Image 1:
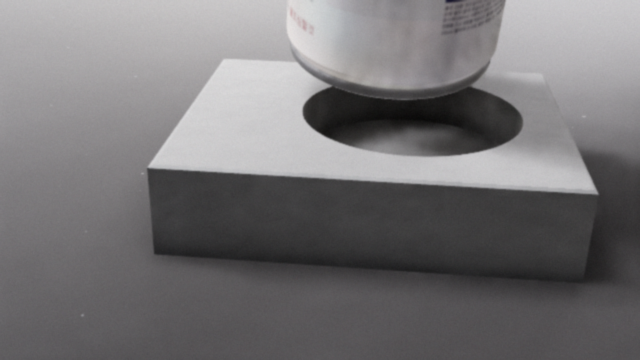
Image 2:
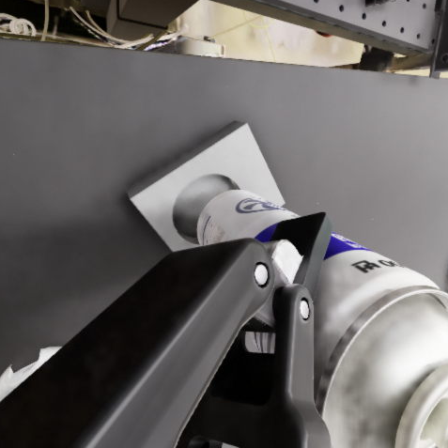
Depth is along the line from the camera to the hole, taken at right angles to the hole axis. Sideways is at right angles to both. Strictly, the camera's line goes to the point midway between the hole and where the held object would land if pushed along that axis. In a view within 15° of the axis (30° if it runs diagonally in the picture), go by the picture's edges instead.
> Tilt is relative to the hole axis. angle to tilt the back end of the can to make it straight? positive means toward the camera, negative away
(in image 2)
-11.5°

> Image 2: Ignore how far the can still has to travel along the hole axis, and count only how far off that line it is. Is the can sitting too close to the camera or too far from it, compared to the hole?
Too far

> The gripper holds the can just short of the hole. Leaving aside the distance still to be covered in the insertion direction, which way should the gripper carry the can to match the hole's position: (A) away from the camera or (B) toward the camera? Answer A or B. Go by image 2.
B
